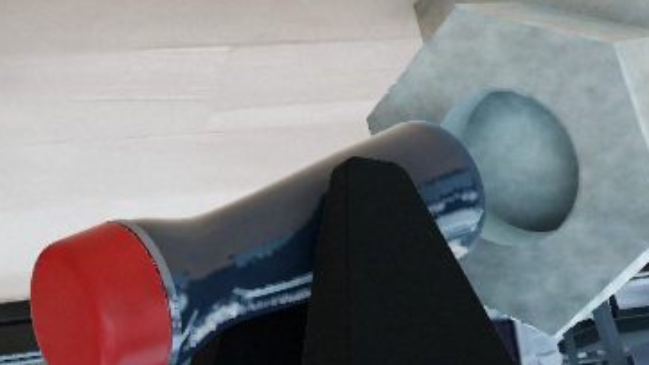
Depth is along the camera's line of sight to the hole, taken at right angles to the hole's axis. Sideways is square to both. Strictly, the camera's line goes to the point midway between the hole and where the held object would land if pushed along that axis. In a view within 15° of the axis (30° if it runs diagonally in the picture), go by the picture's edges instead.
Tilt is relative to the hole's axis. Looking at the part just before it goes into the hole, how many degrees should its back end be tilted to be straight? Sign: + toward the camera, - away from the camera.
+10°

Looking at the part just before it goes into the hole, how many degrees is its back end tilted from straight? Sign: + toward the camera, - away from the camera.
-10°

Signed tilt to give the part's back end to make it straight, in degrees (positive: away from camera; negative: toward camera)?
-10°

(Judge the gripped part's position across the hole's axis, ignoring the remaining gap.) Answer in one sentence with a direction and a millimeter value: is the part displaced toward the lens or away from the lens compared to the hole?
It is displaced 8 mm away from the lens.

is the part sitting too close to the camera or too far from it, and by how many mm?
too far from the camera, 8 mm

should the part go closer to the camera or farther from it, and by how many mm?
closer to the camera, 8 mm
